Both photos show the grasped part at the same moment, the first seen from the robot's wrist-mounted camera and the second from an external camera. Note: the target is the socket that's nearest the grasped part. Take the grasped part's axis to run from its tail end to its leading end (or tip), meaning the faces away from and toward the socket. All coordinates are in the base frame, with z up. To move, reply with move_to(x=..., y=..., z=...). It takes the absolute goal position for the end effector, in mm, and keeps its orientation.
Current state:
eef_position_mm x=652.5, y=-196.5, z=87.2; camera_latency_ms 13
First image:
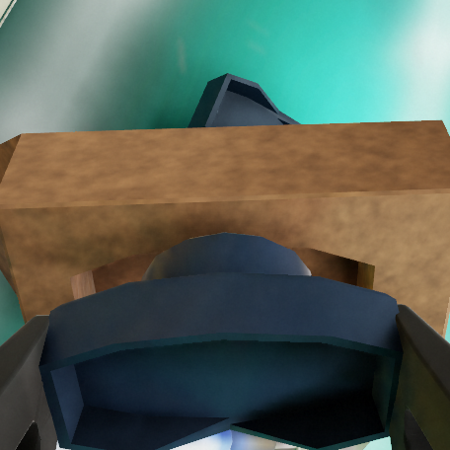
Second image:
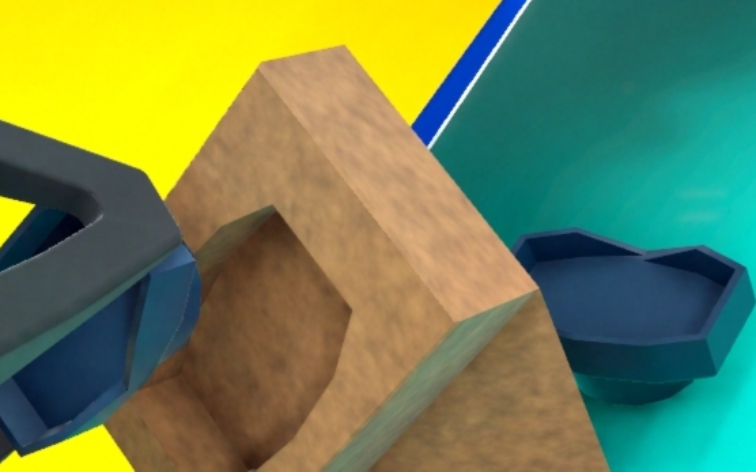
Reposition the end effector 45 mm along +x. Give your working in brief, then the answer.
Now at x=652.5, y=-196.5, z=87.2
Move by x=45.0, y=0.0, z=0.0
x: 652.5 + 45.0 = 697.5
y: -196.5 + 0.0 = -196.5
z: 87.2 + 0.0 = 87.2
Answer: move_to(x=697.5, y=-196.5, z=87.2)
